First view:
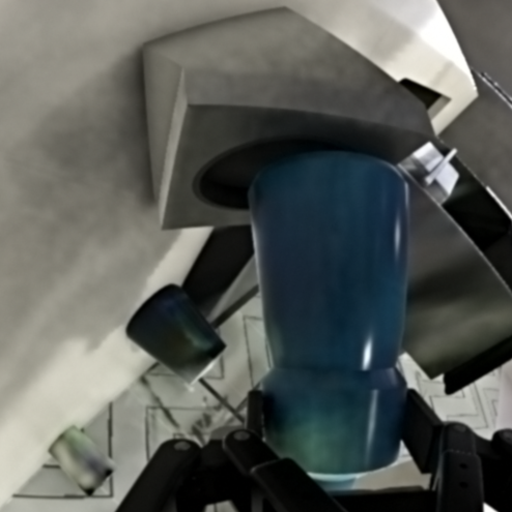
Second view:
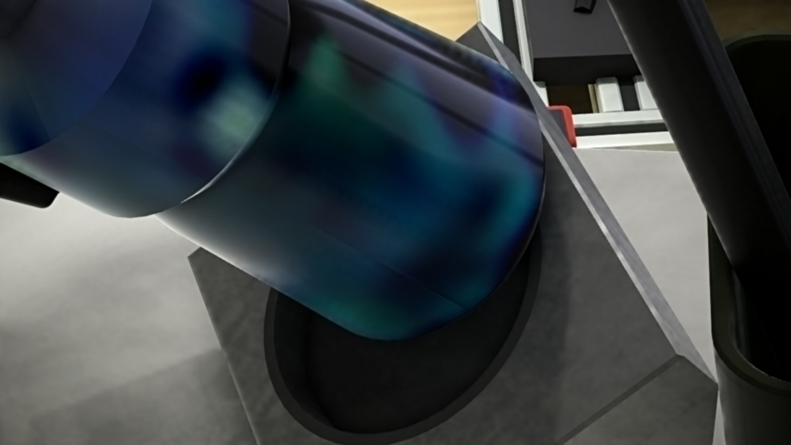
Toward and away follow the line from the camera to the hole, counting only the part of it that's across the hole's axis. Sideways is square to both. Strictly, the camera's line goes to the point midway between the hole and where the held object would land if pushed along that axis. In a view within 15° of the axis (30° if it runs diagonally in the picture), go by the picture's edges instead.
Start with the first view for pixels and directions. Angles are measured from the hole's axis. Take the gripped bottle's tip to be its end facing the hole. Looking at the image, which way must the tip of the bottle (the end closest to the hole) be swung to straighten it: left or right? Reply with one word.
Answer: left

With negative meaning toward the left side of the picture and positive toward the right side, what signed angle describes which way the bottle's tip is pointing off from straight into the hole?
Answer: +7.7°

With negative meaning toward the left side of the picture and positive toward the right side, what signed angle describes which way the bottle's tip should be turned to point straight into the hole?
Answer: -7.7°

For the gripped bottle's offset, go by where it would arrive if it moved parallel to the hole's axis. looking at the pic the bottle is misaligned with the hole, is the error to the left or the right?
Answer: to the right

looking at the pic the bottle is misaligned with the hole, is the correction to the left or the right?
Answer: to the left

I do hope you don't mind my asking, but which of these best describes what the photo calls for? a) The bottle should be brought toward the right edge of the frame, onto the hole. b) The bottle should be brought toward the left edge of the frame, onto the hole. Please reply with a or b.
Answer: b
